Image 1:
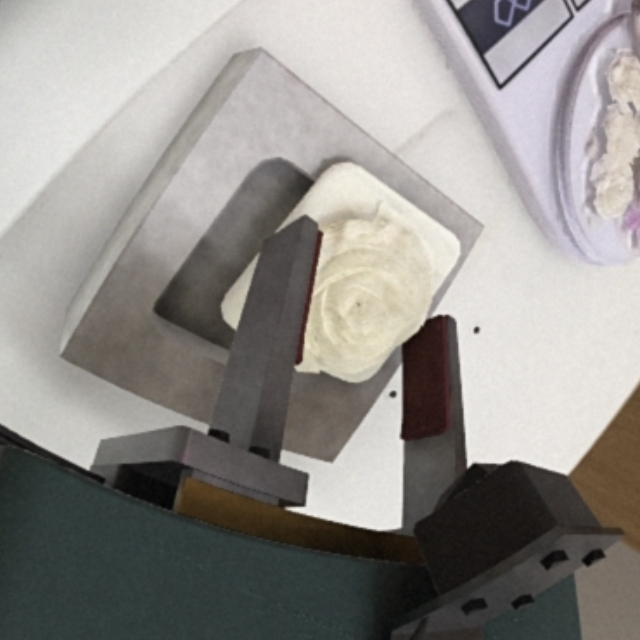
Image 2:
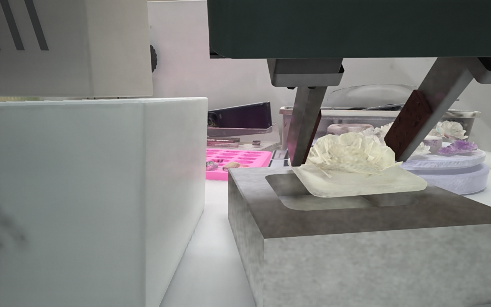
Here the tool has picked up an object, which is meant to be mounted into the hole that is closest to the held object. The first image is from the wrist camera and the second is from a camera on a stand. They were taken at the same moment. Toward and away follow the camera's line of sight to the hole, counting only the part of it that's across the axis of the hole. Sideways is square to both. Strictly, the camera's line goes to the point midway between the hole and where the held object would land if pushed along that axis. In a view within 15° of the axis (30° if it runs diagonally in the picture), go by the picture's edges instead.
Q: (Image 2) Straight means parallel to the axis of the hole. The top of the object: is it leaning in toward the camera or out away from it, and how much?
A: In toward the camera, 5 degrees
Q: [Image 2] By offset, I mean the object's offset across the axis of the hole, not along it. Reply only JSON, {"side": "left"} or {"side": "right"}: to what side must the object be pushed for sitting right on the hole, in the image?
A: {"side": "left"}
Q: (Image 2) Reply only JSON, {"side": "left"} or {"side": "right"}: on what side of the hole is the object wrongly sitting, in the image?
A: {"side": "right"}
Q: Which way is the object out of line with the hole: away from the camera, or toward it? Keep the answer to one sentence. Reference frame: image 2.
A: It is out of line away from the camera.
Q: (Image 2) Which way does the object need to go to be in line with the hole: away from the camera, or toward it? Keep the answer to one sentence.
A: It needs to go toward the camera.
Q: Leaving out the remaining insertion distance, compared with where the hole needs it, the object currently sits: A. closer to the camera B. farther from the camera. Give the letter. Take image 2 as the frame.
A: B
